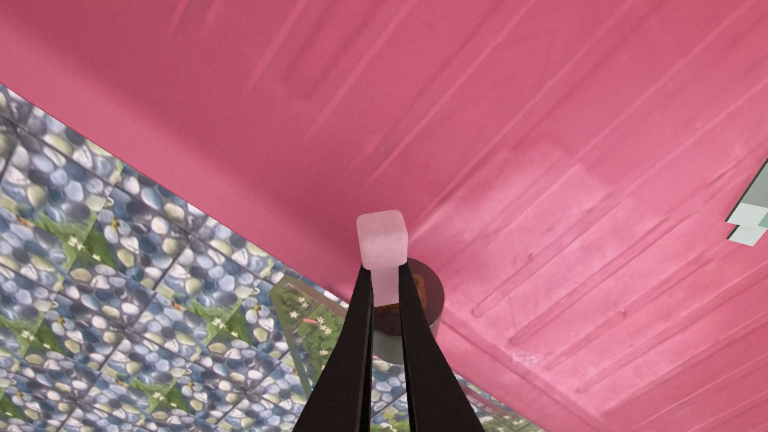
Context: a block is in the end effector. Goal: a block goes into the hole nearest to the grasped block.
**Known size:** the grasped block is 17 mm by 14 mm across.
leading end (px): (385, 293)
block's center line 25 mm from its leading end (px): (383, 263)
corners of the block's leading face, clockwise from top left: (366, 283), (399, 278), (405, 302), (370, 309)
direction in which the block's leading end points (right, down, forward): [0.03, 0.67, 0.74]
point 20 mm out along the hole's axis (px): (400, 269)
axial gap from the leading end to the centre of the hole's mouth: 1.3 mm
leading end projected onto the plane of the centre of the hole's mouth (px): (385, 294)

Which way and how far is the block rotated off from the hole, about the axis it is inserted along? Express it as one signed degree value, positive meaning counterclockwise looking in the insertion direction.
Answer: +9°

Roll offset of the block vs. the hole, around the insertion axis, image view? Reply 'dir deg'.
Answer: ccw 9

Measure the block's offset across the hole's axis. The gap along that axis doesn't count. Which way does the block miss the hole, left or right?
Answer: left

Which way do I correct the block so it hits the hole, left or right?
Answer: right

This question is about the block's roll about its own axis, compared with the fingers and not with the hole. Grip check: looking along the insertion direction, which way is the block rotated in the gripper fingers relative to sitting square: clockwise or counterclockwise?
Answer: Counterclockwise

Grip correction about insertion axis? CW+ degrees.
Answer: +9°

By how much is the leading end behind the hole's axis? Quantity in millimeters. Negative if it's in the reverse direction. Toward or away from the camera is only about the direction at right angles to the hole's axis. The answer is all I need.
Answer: -0.6

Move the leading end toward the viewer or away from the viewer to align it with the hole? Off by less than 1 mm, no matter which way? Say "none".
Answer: none

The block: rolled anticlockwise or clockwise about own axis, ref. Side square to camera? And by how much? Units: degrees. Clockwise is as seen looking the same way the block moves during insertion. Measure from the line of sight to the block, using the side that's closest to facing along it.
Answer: 7° anticlockwise
